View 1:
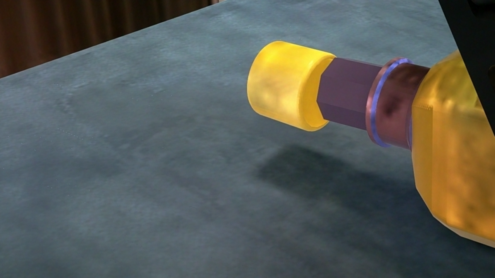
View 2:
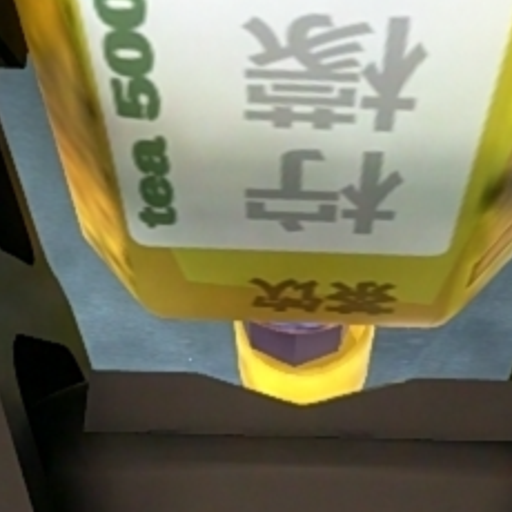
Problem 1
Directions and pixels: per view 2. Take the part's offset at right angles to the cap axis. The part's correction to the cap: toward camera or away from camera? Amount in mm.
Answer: Away from camera, 2.4 mm.
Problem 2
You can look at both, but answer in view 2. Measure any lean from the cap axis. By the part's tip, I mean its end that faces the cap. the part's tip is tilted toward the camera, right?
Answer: no
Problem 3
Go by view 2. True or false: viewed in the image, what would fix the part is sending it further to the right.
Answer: True
